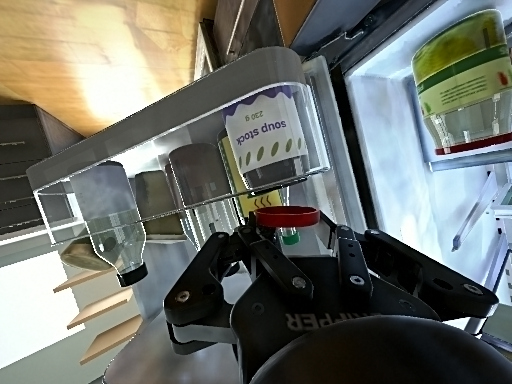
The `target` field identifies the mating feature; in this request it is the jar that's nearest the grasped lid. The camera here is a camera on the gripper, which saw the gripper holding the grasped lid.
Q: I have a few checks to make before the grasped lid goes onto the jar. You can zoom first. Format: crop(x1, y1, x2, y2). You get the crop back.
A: crop(220, 130, 340, 250)
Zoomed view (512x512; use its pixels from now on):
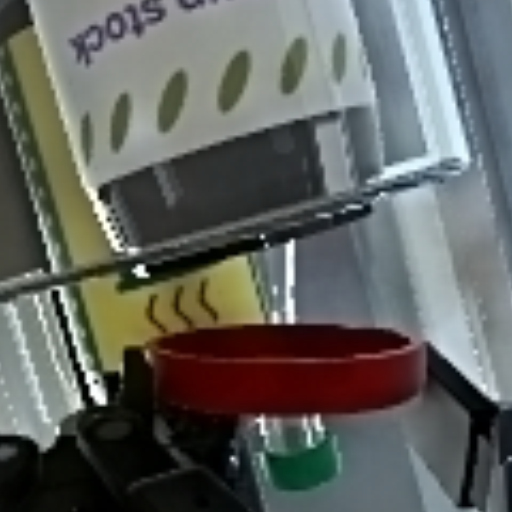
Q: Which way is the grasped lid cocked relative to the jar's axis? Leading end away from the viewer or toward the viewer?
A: Away
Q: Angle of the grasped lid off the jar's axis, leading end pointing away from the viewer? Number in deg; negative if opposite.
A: +4
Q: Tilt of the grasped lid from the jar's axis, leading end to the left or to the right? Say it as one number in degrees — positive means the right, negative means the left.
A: +13
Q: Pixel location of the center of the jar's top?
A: (253, 243)
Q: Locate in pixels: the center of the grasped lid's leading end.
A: (278, 339)
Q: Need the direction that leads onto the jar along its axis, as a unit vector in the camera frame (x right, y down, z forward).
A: [-0.26, -0.96, -0.06]
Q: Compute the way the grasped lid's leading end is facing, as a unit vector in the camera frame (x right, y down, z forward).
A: [-0.03, -1.00, -0.02]
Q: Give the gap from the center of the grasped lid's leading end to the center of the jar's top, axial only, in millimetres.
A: 23.5 mm
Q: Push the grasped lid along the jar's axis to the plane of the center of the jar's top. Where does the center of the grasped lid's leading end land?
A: (253, 243)
